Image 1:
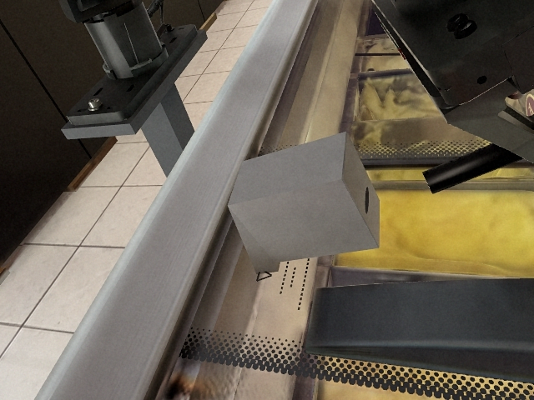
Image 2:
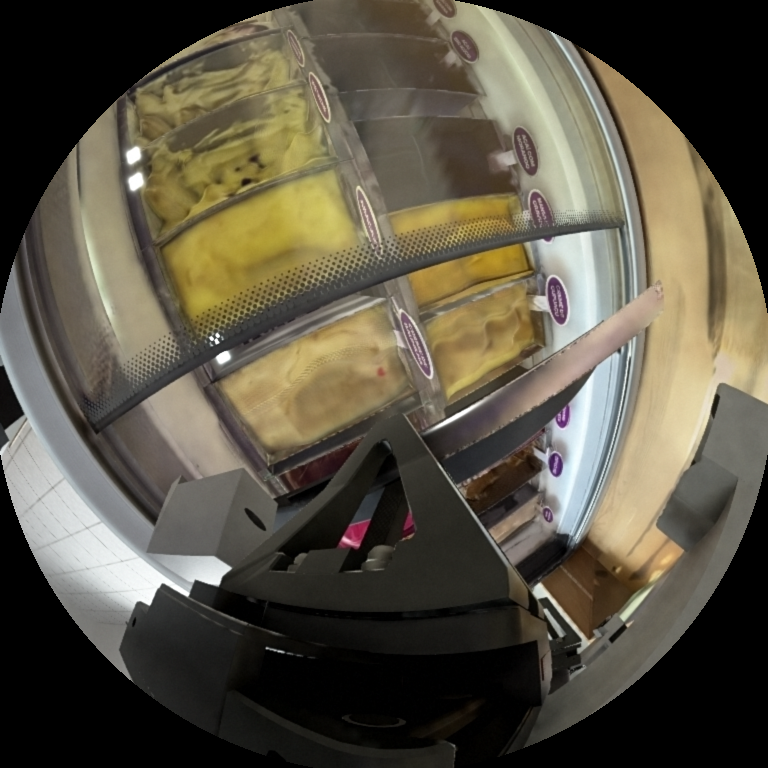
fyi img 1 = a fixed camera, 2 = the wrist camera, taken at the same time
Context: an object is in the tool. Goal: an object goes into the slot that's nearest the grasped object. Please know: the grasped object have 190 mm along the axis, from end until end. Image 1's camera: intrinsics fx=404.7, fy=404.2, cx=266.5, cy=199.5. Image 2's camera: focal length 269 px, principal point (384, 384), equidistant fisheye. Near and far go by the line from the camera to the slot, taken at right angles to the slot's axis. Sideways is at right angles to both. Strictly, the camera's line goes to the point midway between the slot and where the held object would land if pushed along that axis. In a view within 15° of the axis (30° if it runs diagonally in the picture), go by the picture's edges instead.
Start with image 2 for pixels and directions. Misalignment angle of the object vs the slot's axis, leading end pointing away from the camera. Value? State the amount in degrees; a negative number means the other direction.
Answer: 11.7
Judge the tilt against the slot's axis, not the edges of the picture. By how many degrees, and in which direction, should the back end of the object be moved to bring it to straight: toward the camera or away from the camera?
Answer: 11.7°, away from the camera
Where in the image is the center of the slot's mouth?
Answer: (255, 519)
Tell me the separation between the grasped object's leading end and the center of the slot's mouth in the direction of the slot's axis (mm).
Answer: 29.1 mm
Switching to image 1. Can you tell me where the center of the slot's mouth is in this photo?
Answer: (366, 200)
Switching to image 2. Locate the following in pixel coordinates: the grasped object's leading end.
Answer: (299, 507)
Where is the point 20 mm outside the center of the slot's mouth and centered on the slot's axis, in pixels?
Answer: (287, 514)
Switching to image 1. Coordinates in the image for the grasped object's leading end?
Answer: (427, 182)
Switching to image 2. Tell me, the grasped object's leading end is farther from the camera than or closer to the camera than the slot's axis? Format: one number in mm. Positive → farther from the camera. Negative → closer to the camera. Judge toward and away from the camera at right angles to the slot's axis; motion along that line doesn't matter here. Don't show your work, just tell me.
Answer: -2.6
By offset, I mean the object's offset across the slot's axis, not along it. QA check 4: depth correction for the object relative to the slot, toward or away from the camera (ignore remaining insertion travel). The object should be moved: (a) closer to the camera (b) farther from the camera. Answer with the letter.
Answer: b
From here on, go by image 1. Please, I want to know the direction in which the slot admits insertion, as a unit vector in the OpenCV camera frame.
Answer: [-0.86, 0.20, 0.47]
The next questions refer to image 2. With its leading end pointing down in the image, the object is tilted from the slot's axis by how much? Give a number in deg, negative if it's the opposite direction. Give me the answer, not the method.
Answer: 7.1
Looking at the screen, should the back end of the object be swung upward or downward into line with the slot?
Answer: downward
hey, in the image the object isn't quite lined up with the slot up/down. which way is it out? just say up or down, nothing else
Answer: up
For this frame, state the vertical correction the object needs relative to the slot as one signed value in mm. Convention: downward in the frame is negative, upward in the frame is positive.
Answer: -2.3 mm
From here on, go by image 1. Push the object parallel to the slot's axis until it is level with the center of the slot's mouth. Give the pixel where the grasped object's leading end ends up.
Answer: (367, 195)
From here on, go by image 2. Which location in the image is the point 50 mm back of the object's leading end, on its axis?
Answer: (395, 465)
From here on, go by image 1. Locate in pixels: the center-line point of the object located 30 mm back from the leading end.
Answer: (493, 156)
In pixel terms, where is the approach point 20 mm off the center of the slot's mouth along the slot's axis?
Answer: (407, 191)
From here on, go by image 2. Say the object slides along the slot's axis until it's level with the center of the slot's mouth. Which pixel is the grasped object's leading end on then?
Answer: (251, 516)
